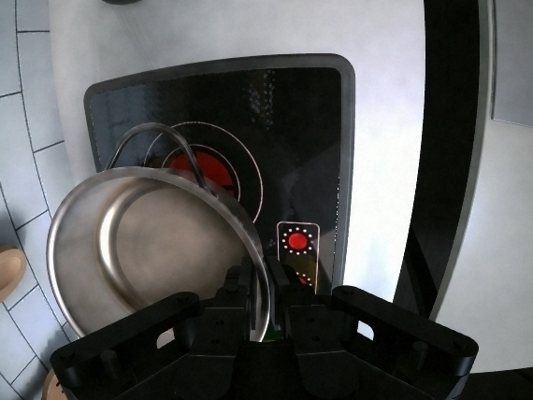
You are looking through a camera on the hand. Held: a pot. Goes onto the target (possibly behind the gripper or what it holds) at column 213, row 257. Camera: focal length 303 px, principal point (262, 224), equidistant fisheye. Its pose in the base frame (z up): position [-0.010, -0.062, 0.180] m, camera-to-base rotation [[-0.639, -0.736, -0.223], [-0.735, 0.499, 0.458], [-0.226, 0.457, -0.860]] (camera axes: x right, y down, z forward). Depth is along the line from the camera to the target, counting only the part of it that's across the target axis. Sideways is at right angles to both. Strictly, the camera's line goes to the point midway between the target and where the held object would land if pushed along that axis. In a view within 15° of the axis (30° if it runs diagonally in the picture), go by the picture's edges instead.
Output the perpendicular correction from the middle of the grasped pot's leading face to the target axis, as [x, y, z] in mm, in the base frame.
[-24.8, 11.1, 0.0]

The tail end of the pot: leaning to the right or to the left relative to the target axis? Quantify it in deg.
Right, 1.5°

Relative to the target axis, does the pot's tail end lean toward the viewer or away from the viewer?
Toward

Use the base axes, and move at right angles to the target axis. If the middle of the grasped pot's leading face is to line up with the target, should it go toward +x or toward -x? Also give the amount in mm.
-x, 24.8 mm

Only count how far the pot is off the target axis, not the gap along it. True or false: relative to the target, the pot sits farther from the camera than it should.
False

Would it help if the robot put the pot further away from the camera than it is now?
Yes

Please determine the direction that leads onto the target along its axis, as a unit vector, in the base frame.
[0.00, 0.00, -1.00]

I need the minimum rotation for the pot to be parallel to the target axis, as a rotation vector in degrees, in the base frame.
[-15, -2, 0]

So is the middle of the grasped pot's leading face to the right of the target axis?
No

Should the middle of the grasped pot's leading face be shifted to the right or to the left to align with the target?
Right

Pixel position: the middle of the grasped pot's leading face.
(175, 255)

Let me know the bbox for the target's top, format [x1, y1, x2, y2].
[87, 67, 340, 374]

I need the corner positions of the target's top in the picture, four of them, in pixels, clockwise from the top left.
(87, 95), (340, 67), (320, 374), (157, 345)

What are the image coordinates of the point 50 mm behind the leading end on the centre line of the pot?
(144, 294)

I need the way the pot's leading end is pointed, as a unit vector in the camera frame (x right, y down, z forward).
[0.05, -0.28, 0.96]

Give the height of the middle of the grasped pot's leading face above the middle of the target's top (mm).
40.0 mm

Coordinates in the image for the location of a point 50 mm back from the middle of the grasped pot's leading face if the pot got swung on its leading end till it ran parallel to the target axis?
(133, 307)

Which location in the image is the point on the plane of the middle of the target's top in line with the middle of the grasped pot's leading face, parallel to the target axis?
(200, 226)
